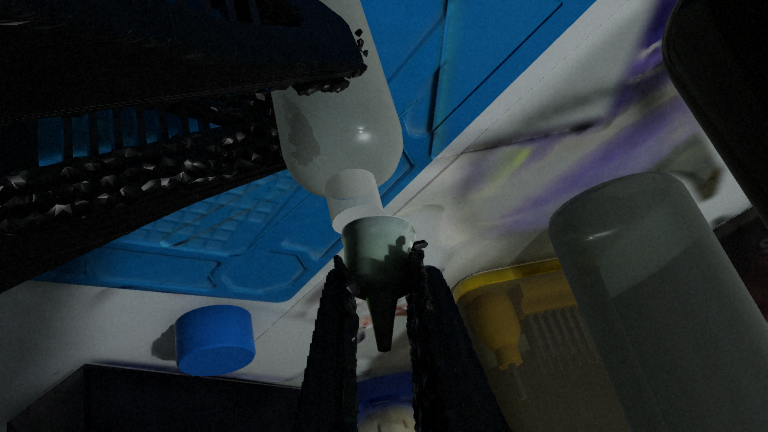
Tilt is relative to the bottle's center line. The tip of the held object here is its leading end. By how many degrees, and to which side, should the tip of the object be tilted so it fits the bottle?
10° to the left
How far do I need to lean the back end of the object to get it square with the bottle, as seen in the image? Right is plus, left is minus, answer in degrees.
10°
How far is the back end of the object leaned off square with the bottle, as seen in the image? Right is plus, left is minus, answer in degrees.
-10°
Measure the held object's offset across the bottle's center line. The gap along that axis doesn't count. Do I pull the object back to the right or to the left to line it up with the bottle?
left
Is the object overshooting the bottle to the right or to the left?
right
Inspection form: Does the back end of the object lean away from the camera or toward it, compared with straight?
The back end leans 5° away from the camera.
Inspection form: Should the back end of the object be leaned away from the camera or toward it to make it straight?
The back end should be leaned 5° toward the camera.
